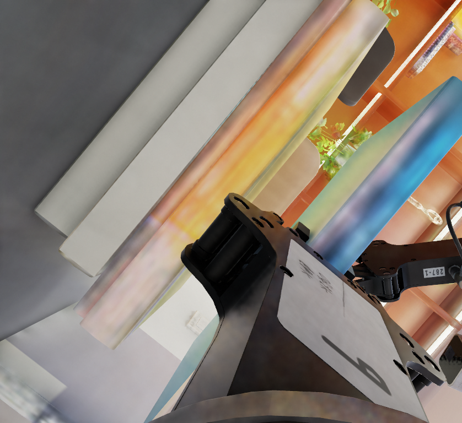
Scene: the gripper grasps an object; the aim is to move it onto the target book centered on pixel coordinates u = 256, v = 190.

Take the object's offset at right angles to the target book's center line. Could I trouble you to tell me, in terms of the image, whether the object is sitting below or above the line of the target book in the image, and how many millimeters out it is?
Below, 23.9 mm

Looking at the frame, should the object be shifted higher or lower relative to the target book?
Higher

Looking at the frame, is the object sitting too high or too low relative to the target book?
Too low
